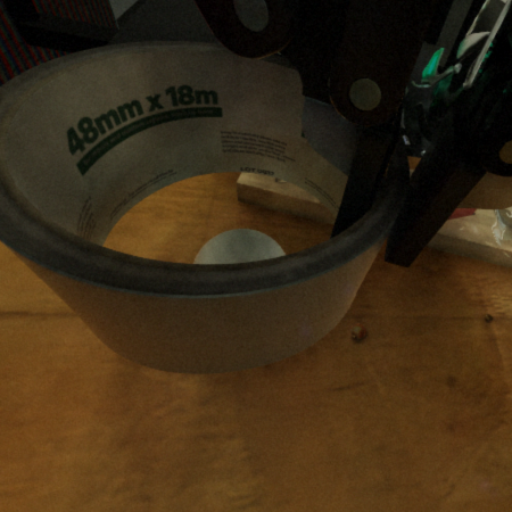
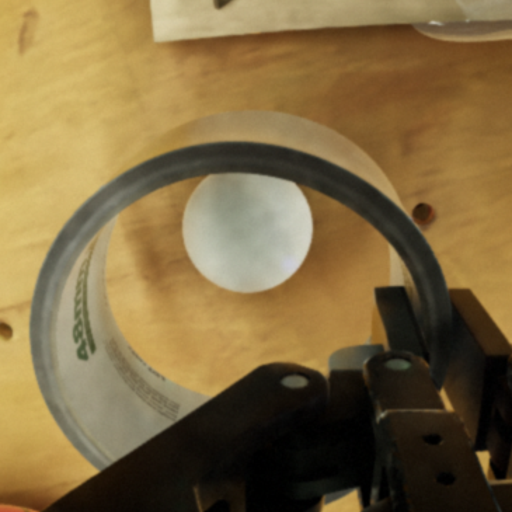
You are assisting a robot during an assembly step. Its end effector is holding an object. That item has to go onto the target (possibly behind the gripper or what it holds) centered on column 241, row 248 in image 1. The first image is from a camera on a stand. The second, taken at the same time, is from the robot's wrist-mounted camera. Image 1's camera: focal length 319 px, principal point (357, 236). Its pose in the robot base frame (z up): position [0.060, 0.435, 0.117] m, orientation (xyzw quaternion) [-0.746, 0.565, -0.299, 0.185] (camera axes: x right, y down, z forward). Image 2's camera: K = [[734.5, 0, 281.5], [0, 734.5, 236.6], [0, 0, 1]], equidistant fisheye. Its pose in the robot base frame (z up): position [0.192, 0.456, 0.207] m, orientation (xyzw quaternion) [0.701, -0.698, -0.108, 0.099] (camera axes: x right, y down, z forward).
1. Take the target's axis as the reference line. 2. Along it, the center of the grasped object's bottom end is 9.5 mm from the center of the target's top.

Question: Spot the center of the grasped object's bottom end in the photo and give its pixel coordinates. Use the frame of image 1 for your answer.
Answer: (236, 243)

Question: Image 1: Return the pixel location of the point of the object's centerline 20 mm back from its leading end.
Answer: (234, 204)

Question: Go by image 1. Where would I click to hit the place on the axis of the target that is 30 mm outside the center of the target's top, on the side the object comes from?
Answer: (237, 192)

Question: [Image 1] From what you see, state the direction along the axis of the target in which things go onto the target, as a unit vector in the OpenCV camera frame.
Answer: [-0.24, 0.61, 0.75]

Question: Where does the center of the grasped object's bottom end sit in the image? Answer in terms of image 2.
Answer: (244, 273)

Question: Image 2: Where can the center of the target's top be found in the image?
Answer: (243, 246)

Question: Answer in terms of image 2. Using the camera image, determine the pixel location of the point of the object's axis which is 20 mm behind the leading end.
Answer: (239, 301)

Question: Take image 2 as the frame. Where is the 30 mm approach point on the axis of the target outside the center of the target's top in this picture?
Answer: (235, 284)

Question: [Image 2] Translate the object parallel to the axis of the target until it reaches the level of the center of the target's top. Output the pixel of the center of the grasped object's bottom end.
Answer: (246, 262)

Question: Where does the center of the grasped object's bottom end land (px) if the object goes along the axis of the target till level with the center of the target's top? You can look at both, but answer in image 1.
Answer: (238, 258)

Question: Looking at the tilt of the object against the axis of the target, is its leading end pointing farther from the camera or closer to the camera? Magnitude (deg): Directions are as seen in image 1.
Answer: 0°

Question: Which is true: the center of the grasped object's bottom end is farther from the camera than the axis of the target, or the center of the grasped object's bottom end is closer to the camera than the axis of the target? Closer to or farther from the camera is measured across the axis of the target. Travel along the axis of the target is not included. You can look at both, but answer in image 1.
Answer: closer

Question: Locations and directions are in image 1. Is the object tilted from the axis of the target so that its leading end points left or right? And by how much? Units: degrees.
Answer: 0°

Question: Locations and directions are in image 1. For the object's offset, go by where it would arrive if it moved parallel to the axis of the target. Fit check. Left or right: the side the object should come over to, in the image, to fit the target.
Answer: Right

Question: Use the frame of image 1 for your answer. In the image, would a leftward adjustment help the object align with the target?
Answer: No

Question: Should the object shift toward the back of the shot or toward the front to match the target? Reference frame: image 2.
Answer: Toward the front

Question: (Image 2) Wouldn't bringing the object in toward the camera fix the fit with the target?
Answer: Yes
